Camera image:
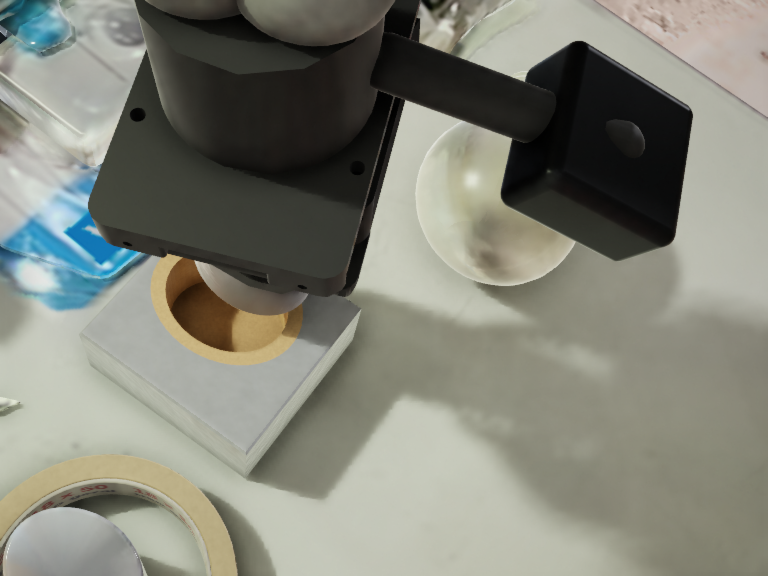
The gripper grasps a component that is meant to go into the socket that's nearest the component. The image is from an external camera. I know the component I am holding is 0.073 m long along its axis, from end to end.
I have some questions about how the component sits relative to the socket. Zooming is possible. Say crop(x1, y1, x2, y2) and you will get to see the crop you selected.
crop(120, 140, 450, 470)
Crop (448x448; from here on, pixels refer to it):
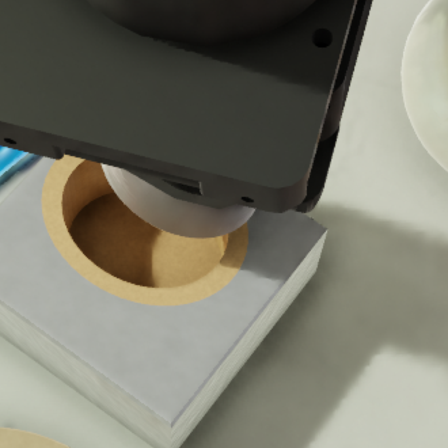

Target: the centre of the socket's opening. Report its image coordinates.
(145, 216)

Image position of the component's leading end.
(180, 164)

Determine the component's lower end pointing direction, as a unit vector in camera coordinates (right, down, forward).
[-0.26, 0.27, 0.93]

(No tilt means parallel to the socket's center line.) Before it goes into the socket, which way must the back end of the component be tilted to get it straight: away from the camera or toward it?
The back end must be tilted 9° away from the camera.

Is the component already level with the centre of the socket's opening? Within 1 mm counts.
no

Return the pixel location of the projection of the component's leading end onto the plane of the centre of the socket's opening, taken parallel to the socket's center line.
(179, 187)

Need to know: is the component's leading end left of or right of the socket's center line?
right

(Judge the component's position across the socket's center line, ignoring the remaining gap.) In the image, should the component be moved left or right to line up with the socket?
Left

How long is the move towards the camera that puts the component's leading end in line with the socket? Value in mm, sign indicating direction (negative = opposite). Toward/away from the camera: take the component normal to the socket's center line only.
+9

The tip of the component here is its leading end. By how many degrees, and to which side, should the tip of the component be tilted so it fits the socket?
7° to the right

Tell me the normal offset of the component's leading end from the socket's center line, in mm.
14
